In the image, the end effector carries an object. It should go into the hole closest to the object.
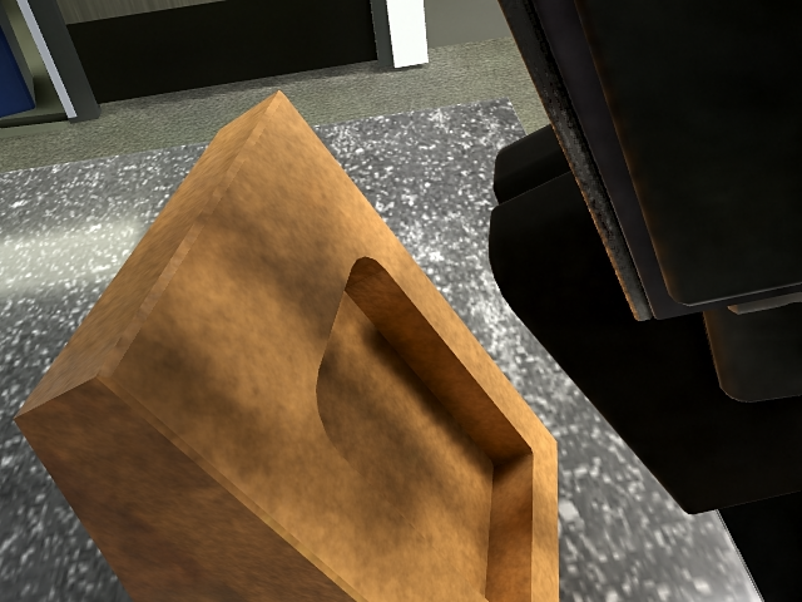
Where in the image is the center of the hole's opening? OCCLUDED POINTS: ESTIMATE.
(444,438)

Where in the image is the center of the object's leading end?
(587,324)

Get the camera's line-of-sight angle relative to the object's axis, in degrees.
73

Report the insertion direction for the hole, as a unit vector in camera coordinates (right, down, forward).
[-0.81, 0.37, 0.45]

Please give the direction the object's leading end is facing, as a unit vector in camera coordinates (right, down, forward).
[-0.77, 0.41, 0.48]

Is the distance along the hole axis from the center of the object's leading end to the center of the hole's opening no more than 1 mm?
no

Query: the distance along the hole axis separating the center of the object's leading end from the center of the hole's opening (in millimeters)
29

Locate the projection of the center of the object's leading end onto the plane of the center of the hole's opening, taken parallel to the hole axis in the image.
(451,377)

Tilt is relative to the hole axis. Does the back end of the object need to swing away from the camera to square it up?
Yes

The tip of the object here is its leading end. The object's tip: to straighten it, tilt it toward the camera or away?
Toward, by 2°.

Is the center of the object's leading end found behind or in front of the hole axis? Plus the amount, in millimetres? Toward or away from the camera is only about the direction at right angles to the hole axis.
11 mm behind

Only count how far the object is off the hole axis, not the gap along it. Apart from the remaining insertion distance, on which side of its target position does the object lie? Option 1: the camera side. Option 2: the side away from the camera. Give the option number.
2

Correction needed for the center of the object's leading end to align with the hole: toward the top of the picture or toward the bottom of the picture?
down

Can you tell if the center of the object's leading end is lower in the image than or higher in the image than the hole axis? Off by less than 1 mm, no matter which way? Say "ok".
higher

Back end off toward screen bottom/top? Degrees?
Toward screen top, 3°

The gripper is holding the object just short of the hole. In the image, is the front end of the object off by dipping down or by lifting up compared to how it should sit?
down

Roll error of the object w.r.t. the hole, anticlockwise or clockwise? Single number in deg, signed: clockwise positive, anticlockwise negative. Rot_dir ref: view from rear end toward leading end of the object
-1
